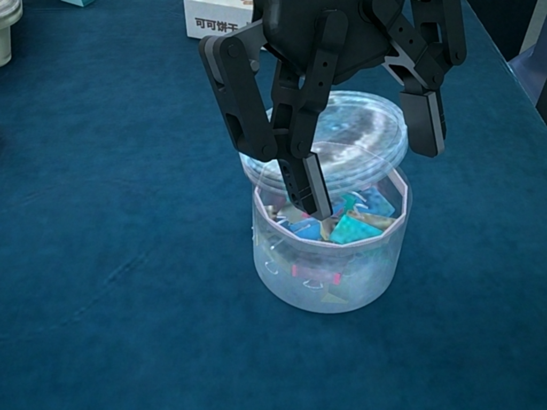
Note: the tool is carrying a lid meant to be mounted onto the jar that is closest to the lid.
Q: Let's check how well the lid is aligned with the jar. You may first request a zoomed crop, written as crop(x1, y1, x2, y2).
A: crop(210, 60, 500, 350)
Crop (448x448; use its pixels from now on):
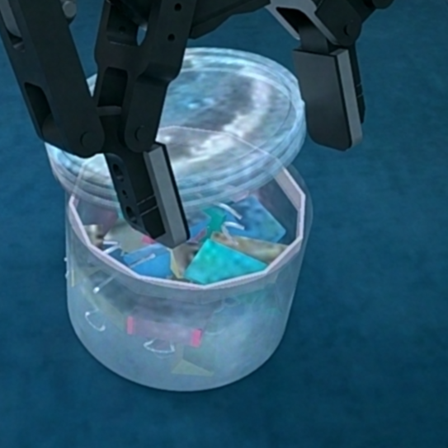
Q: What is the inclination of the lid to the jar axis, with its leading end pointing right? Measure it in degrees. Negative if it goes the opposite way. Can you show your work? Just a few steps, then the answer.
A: Leading end at x=175, y=136
10 mm back along its center line: x=171, y=115
If it were straight, that would be at x=177, y=116
The difference has a component of 5.6 px left
At about 2.57 px/mm, that's 5.6 / 2.57 = 2.2 mm
Its upper end leans asin(2.2 / 10) = 13° that way, so its leading end points right
Final answer: +13
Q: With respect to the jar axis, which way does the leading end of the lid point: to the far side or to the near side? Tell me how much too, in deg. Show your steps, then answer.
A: Leading end at x=175, y=136
10 mm back along its center line: x=171, y=115
If it were straight, that would be at x=177, y=116
The difference has a component of 1.4 px to the far side
At about 1.57 px/mm, that's 1.4 / 1.57 = 0.9 mm
Its upper end leans asin(0.9 / 10) = 5° that way, so its leading end points to the near side
Final answer: Near side, 5°
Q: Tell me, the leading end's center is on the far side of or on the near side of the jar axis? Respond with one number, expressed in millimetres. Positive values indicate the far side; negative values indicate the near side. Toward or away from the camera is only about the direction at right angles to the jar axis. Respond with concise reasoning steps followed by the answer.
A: Leading end at x=175, y=136, jar at x=187, y=199
Gap along the axis ≈ 16.4 mm
Pushed straight on, it lands at x=172, y=167
Its miss has a component of 30.0 px to the far side
Scale that way ≈ 1.65 px/mm
Offset = 30.0 / 1.65 = 18.2 mm
Final answer: +18.2
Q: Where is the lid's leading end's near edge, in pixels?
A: x=163, y=215
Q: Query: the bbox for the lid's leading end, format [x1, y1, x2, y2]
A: [51, 72, 305, 215]
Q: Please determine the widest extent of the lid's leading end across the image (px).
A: 258 px
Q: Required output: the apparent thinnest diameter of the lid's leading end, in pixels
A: 138 px
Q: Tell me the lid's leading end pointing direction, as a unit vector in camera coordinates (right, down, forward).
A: [0.20, 0.78, 0.60]
